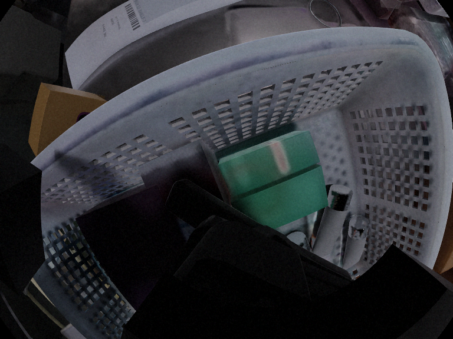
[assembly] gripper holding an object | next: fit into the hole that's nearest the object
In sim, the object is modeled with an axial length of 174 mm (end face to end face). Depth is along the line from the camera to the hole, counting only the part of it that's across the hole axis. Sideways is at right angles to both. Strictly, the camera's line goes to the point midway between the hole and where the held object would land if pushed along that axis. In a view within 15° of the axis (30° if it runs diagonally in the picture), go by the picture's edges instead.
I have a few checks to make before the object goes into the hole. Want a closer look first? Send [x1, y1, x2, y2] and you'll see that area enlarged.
[30, 40, 240, 250]
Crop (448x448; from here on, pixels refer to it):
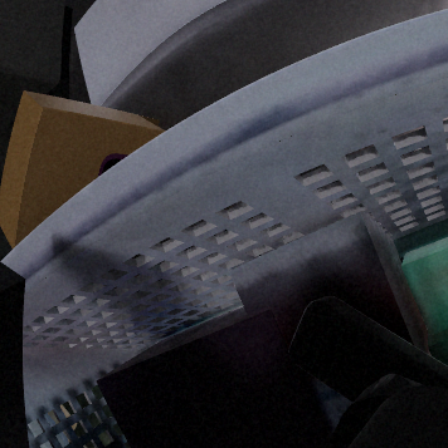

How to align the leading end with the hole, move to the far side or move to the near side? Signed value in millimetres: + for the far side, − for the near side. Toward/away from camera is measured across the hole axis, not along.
-3

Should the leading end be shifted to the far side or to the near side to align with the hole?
Near side
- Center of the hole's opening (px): (114, 186)
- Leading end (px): (304, 324)
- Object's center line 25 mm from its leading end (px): (370, 367)
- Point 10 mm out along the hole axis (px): (124, 194)
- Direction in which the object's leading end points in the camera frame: [-0.86, -0.49, 0.16]
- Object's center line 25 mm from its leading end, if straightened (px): (370, 367)
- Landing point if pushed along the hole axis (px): (120, 186)
